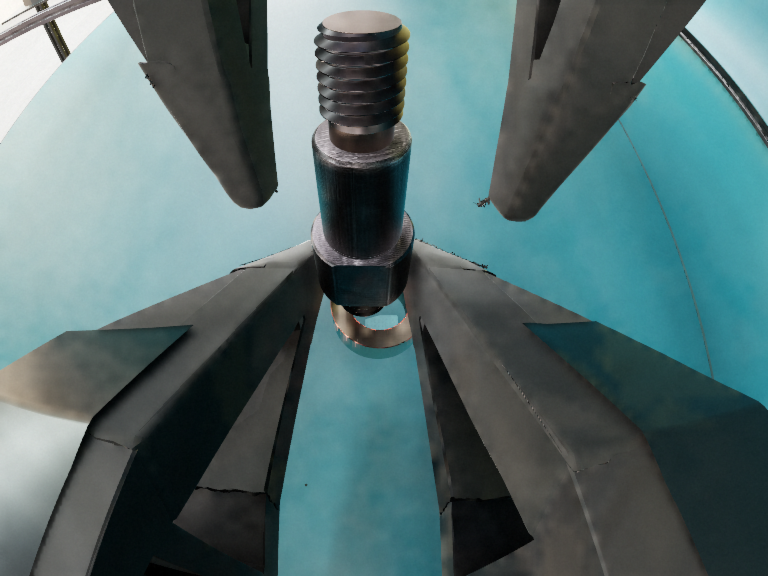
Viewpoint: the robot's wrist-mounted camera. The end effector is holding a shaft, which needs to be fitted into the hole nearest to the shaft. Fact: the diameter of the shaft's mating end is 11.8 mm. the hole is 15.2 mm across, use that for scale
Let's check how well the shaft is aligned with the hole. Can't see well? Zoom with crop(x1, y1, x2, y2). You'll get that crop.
crop(270, 170, 480, 380)
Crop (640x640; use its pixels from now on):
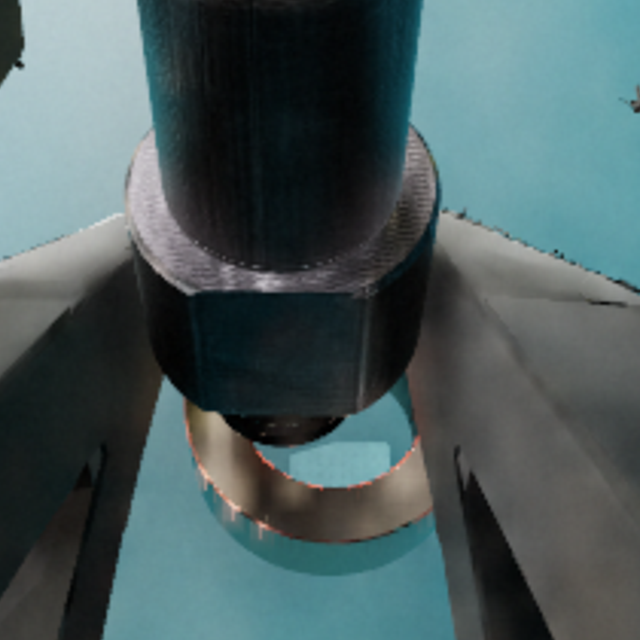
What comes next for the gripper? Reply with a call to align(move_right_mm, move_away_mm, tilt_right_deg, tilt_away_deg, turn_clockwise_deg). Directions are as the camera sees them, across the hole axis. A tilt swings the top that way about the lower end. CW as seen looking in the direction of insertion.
align(4.2, 0.2, 1, -6, 0)
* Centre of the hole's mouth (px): (333, 399)
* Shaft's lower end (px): (282, 390)
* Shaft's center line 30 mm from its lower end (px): (278, 142)
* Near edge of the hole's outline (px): (330, 487)
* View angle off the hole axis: 24 degrees
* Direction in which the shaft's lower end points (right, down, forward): [-0.04, 0.52, 0.85]
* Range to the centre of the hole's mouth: 9.7 cm
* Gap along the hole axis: 0.20 cm
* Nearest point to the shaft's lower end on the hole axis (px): (334, 390)
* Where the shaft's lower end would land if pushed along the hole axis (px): (282, 400)
